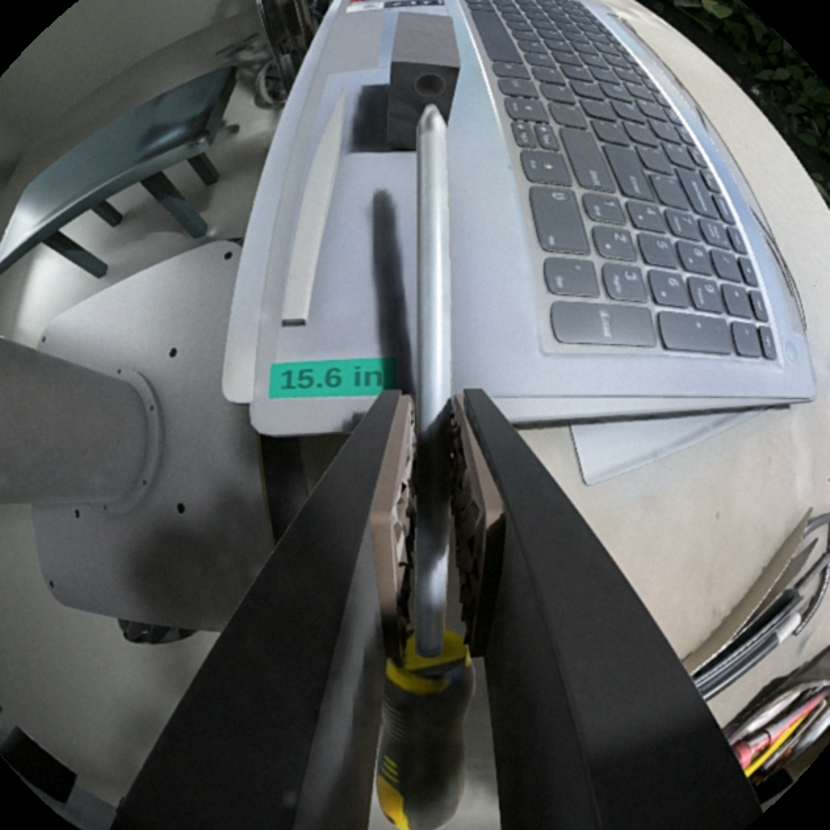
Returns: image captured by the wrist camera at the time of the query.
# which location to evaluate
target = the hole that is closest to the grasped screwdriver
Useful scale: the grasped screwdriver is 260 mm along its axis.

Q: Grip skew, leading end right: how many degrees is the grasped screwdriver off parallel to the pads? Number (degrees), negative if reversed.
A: 1

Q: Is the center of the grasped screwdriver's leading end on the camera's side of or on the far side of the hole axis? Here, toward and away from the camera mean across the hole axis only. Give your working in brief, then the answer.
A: Leading end at [430, 104], hole at [430, 85]
Gap along the axis ≈ 19.6 mm
Pushed straight in, it lands at [430, 73]
Its miss has a component of 11.5 px towards the camera
Scale that way ≈ 2.49 px/mm
Offset = 11.5 / 2.49 = 4.6 mm
=> camera's side

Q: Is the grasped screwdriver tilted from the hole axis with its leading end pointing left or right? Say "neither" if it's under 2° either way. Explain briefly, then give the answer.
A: Leading end at [430, 104]
50 mm back along its center line: [433, 267]
If it were straight, that would be at [432, 244]
The difference has a component of 1.5 px right
At about 4.79 px/mm, that's 1.5 / 4.79 = 0.3 mm
Its back end leans asin(0.3 / 50) = 0° that way
=> neither

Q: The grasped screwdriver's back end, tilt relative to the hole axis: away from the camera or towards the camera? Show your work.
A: If it were straight, the grasped screwdriver would be seen about 33° from end-on
It's seen about 46° from end-on
Its back end leans 46 - 33 = 13° away from the camera, so its leading end points towards the camera
=> away

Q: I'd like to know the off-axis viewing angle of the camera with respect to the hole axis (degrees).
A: 30

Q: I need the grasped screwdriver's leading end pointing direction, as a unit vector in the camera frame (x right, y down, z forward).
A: [0.00, -1.00, -0.09]

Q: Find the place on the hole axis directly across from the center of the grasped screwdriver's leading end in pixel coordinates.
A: [430, 117]

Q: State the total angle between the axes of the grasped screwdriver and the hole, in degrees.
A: 13
